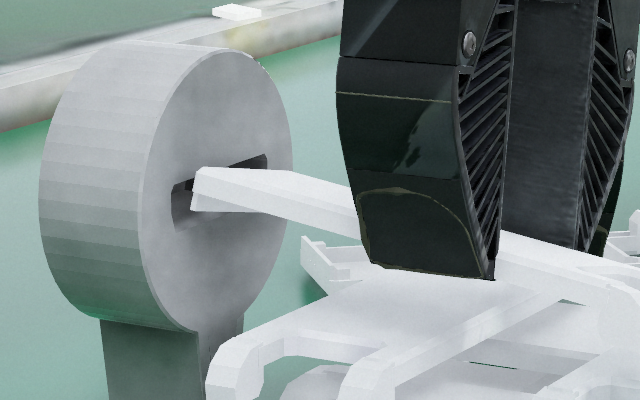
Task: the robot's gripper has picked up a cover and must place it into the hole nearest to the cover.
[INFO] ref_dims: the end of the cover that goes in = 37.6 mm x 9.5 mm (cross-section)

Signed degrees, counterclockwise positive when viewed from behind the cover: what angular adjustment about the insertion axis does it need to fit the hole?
+12
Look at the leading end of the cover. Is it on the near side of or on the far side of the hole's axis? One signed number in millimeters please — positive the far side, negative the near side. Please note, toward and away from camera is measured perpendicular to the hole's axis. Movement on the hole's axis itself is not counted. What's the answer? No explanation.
2.0
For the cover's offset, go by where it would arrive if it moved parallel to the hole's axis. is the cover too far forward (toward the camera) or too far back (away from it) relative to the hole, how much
too far back, 2.0 mm
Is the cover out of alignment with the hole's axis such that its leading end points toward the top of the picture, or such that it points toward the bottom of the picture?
up
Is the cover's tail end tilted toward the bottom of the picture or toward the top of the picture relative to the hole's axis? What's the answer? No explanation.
down
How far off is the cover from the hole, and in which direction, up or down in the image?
1.2 mm up
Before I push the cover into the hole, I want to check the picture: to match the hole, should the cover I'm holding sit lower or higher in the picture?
lower
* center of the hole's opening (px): [220, 192]
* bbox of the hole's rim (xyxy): [171, 155, 267, 231]
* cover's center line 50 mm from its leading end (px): [438, 246]
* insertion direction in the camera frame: [-0.86, -0.11, 0.49]
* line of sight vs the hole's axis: 58 degrees
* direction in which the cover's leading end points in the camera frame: [-0.84, -0.24, 0.49]
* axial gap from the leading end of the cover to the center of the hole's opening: 2.9 mm
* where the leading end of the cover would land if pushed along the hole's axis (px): [226, 187]
